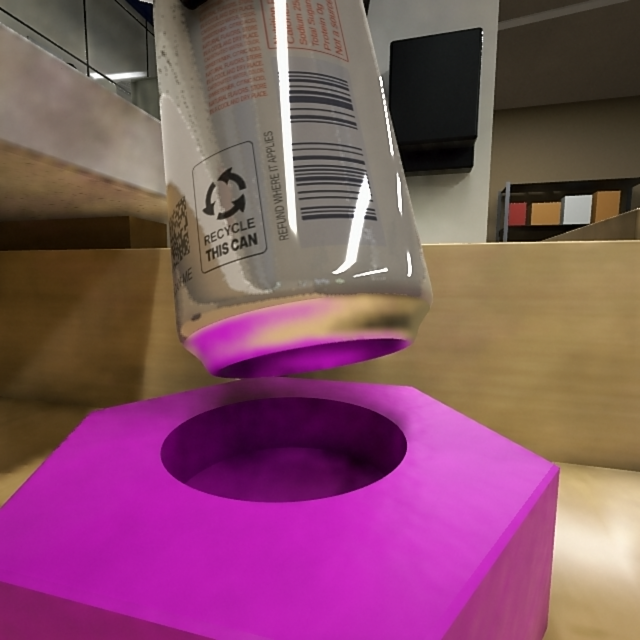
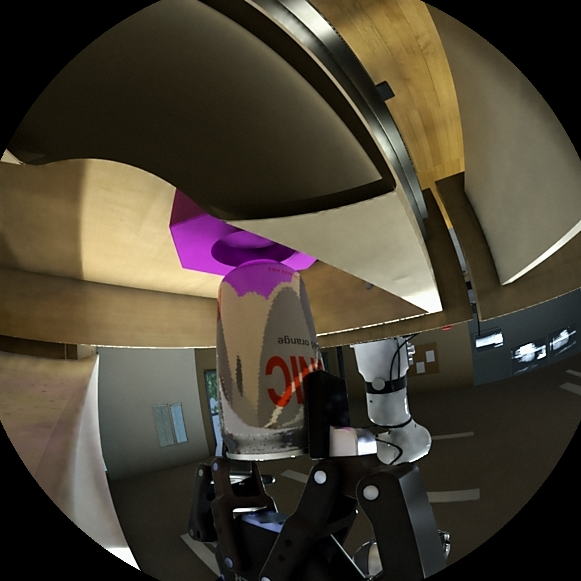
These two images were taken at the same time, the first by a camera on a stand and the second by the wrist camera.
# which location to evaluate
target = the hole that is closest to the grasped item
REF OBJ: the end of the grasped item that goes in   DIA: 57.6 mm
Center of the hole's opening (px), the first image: (287, 433)
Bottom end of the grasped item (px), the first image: (314, 361)
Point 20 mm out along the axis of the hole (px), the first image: (287, 354)
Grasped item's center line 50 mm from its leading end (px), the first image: (283, 171)
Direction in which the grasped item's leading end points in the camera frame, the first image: [0.16, 0.96, -0.23]
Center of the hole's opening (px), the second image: (253, 251)
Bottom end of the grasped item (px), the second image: (260, 282)
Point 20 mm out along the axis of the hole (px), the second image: (255, 279)
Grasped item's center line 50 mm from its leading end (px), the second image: (267, 351)
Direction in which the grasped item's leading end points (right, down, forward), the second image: [-0.15, -0.80, 0.58]
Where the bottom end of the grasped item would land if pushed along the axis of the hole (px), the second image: (258, 256)
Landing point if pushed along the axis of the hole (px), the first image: (313, 443)
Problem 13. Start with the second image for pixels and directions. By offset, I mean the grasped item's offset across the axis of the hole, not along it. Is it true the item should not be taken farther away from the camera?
Yes
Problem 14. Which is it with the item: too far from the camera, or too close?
Too far from the camera, 8.2 mm.
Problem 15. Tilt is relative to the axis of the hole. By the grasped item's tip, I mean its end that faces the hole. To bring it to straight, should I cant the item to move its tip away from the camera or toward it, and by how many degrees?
Tip toward the camera, 22°
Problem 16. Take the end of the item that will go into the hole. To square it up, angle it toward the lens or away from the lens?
Toward the lens
